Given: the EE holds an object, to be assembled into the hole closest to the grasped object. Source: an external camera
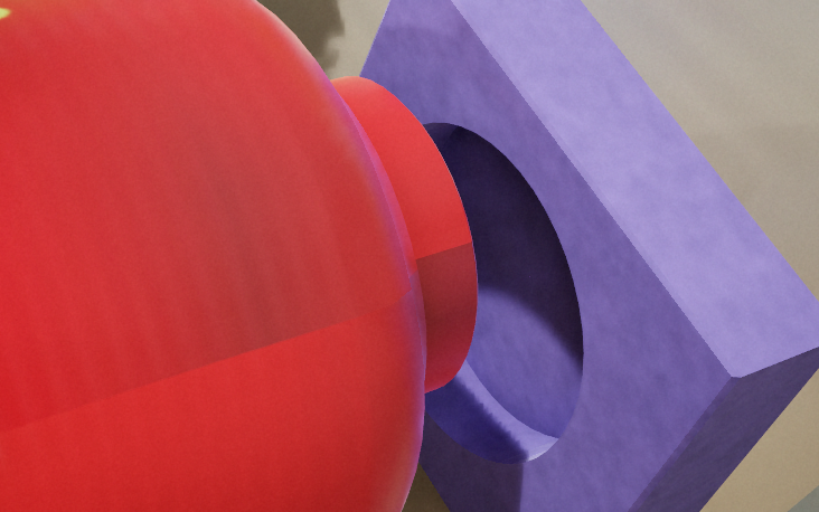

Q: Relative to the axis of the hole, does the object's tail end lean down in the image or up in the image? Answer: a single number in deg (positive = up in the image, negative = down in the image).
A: 0
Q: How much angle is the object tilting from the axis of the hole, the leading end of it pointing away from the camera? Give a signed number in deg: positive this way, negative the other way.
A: -3
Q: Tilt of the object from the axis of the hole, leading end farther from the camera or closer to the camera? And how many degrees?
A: closer, 3°
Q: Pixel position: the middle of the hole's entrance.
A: (466, 296)
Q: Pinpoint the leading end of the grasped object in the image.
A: (386, 235)
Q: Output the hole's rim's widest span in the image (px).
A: 353 px
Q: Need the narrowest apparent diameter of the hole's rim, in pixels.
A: 197 px
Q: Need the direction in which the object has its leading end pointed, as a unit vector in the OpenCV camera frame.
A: [0.83, -0.26, 0.49]
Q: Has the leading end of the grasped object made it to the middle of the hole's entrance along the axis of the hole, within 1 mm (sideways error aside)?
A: no
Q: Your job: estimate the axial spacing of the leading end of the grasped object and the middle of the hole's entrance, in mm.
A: 12.2 mm
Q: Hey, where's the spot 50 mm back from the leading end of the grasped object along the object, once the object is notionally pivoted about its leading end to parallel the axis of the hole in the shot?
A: (126, 311)
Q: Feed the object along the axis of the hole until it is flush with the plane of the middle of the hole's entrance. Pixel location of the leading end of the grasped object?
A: (443, 218)
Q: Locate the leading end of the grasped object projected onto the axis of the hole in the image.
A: (410, 314)
